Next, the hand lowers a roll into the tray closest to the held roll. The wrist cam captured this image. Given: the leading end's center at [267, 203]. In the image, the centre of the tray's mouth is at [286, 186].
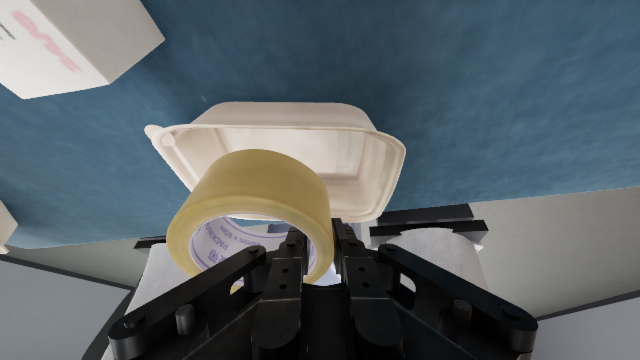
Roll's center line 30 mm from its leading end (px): [259, 232]
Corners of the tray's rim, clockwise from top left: [142, 126], [411, 131], [374, 223], [217, 217]
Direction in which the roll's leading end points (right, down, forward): [-0.03, -0.59, 0.81]
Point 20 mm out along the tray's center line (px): [283, 206]
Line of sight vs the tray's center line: 54°
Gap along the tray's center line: 20.0 mm
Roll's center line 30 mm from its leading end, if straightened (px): [258, 238]
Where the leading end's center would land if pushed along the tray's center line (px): [271, 183]

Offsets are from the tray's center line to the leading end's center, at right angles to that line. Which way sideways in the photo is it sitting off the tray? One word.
left

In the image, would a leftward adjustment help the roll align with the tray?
No

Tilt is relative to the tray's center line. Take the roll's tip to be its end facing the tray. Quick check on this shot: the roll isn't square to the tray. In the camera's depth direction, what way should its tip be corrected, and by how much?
Toward the camera, 16°

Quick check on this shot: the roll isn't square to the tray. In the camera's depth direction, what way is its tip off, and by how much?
Away from the camera, 16°

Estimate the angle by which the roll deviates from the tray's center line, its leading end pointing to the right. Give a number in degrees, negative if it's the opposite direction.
0
